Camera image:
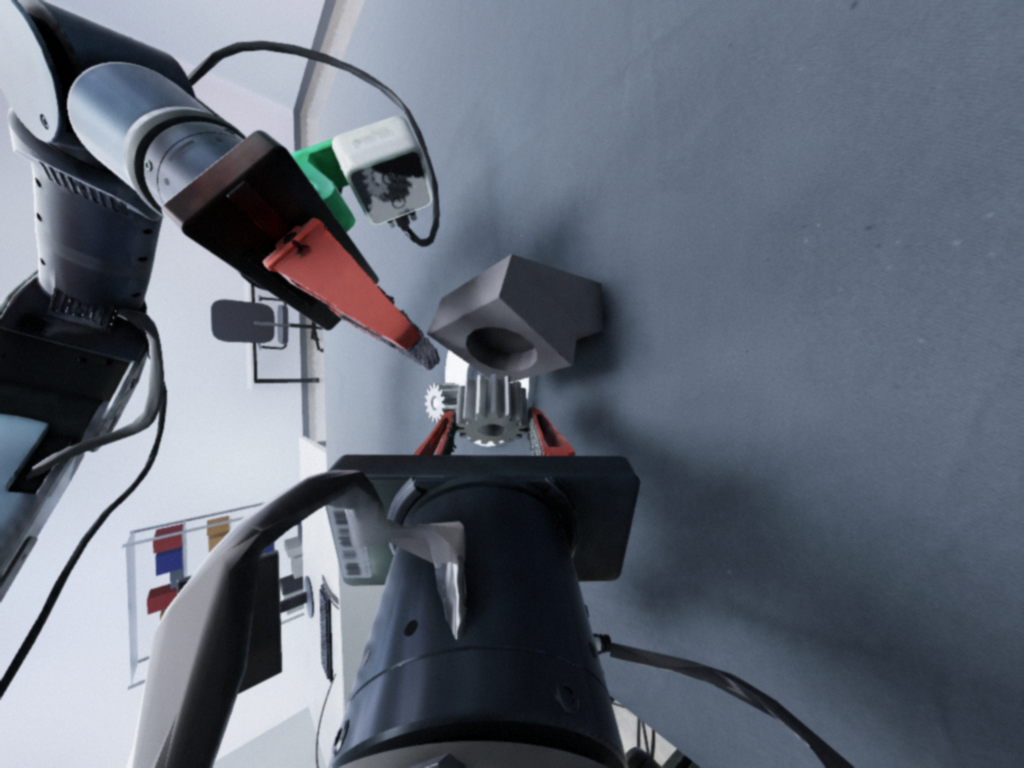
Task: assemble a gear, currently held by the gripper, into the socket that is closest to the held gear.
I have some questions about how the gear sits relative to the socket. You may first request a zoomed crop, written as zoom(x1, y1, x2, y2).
zoom(390, 300, 580, 490)
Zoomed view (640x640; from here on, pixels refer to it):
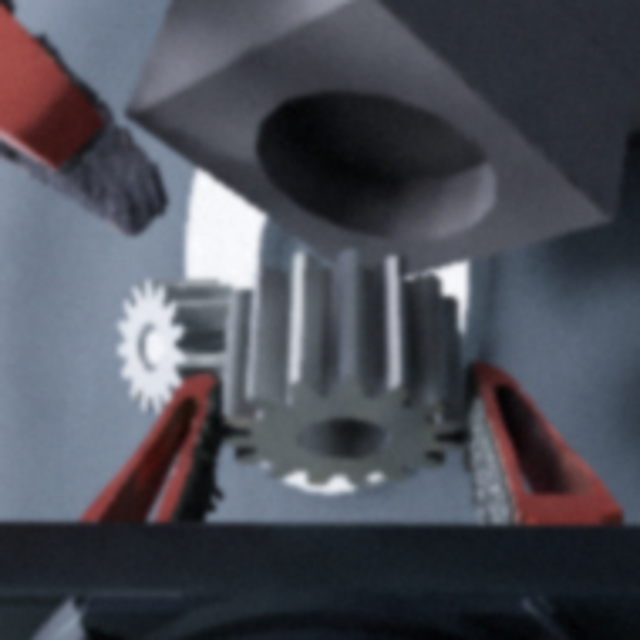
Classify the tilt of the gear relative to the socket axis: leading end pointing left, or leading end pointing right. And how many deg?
Left, 12 degrees
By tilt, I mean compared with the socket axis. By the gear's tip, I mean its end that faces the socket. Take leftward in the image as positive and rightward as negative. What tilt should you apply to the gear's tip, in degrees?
-12°
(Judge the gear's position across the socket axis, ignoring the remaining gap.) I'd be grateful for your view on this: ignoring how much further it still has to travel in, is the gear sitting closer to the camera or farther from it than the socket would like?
farther
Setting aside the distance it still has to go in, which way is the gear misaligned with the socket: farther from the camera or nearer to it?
Farther
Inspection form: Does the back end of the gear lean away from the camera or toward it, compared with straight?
The back end leans 6° toward the camera.
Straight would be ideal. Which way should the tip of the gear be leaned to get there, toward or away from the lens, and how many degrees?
Toward the lens, 6°
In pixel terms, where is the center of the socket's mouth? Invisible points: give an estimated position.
(374, 172)
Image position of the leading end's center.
(344, 314)
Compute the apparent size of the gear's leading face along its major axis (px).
230 px
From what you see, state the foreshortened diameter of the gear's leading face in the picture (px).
122 px
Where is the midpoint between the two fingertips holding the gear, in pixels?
(345, 376)
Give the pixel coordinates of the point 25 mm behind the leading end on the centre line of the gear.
(343, 438)
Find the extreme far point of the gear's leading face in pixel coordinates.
(332, 370)
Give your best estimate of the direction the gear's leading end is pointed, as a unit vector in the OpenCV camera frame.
[-0.02, -0.83, 0.55]
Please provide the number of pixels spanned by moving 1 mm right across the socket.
5.5
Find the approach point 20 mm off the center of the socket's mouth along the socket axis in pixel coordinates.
(350, 264)
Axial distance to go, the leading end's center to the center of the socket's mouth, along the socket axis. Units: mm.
23.0 mm
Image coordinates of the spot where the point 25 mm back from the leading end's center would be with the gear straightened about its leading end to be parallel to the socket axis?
(311, 439)
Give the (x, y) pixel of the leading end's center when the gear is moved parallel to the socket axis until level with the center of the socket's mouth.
(371, 211)
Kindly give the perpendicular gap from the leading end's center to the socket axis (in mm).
13.4 mm
